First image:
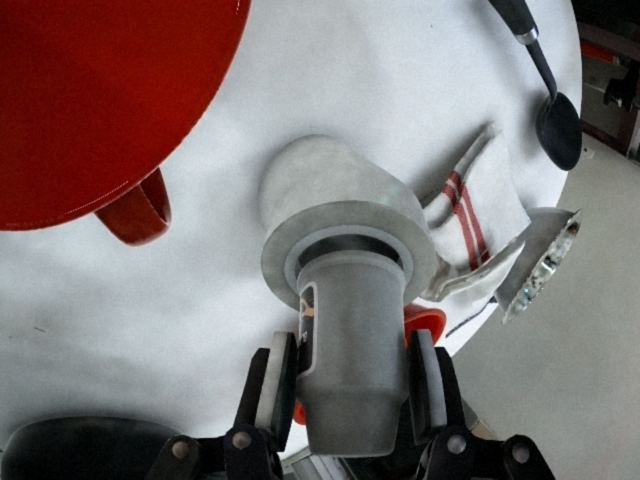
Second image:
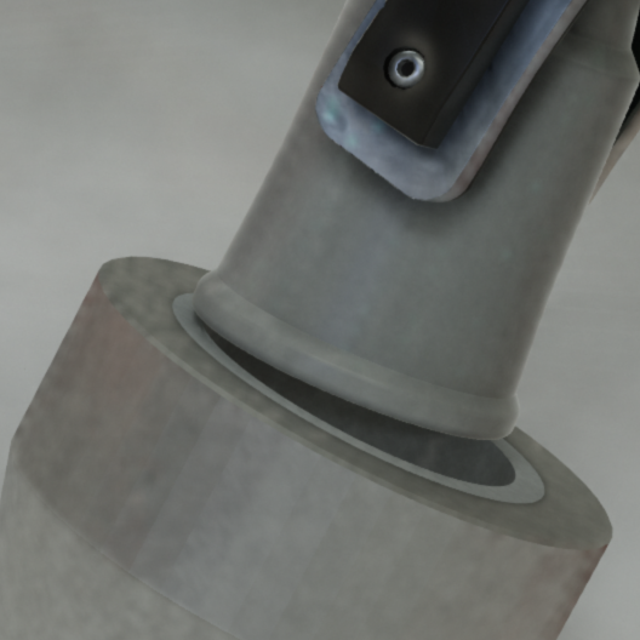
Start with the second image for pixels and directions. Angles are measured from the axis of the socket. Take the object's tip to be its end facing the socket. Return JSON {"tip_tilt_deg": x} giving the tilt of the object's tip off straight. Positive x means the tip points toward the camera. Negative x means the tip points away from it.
{"tip_tilt_deg": 1.8}
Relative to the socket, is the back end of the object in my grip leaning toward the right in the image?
No
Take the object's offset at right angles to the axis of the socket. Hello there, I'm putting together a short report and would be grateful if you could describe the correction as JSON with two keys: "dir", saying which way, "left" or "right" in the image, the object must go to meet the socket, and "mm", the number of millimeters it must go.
{"dir": "right", "mm": 2.7}
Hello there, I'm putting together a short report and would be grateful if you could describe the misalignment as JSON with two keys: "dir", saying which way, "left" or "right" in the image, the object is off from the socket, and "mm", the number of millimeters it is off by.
{"dir": "left", "mm": 2.7}
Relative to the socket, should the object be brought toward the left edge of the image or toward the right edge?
It should be brought toward the right edge.
